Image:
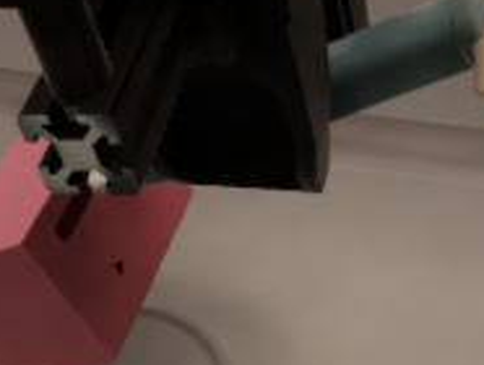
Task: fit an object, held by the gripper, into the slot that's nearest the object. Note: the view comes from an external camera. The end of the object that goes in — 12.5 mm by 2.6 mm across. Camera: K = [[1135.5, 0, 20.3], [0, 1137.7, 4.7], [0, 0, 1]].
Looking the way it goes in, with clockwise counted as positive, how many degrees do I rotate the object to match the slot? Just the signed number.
-5

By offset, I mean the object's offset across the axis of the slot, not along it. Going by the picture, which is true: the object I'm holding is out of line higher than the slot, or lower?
higher

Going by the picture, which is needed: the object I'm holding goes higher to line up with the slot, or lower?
lower

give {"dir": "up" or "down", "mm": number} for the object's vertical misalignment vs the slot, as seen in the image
{"dir": "up", "mm": 4.3}

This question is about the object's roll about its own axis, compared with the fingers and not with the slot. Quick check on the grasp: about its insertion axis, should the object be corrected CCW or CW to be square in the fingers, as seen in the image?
CCW

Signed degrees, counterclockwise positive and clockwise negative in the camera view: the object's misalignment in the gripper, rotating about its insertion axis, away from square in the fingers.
-11°

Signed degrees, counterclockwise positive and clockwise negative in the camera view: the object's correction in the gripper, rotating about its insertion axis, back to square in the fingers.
11°
